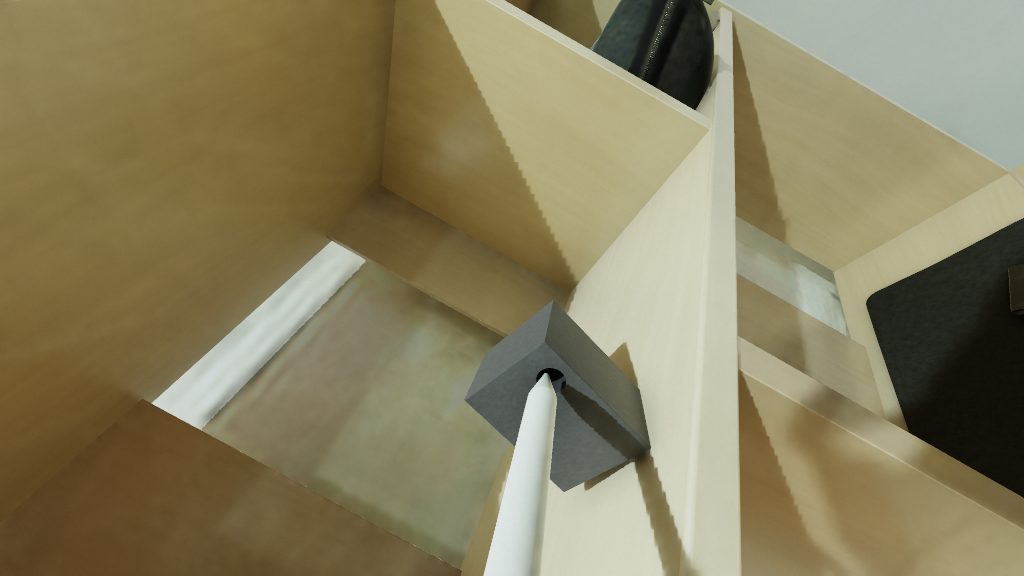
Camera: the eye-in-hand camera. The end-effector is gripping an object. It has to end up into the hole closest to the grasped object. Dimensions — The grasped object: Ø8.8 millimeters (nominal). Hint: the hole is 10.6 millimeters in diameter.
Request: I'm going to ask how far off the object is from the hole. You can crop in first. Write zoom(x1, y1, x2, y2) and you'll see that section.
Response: zoom(500, 330, 610, 440)
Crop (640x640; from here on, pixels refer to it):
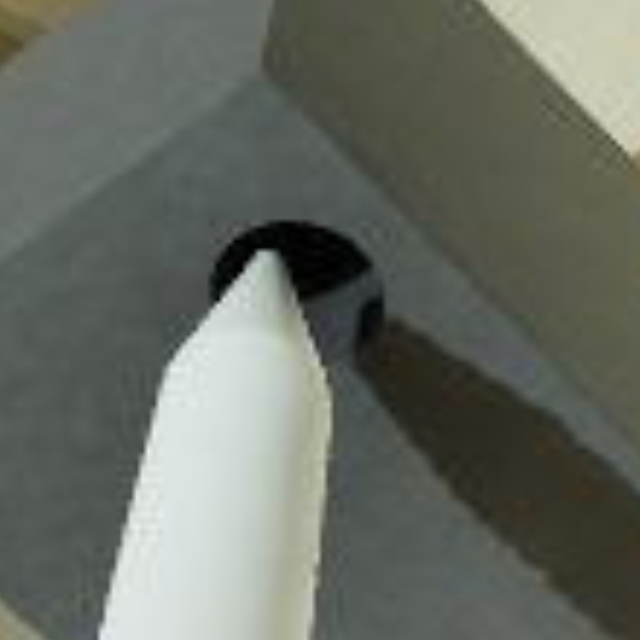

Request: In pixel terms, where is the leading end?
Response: [269, 261]

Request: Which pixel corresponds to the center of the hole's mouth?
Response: [297, 295]

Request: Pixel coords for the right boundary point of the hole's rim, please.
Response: [385, 312]

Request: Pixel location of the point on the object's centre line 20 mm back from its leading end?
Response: [240, 435]

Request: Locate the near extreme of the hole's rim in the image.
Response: [309, 222]

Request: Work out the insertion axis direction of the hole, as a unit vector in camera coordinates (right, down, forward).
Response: [0.19, -0.38, 0.90]

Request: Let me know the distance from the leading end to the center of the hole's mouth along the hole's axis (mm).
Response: 1

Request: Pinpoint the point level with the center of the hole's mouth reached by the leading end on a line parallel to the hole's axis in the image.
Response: [272, 248]

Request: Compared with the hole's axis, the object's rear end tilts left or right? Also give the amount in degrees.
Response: 0 degrees

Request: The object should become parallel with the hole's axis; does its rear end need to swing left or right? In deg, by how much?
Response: 0 degrees

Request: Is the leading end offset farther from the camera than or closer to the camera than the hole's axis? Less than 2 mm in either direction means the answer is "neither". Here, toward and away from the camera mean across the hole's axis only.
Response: Closer

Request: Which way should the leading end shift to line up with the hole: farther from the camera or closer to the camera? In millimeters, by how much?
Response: 3 mm farther

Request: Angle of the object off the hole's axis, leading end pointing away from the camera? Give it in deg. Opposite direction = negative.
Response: 10
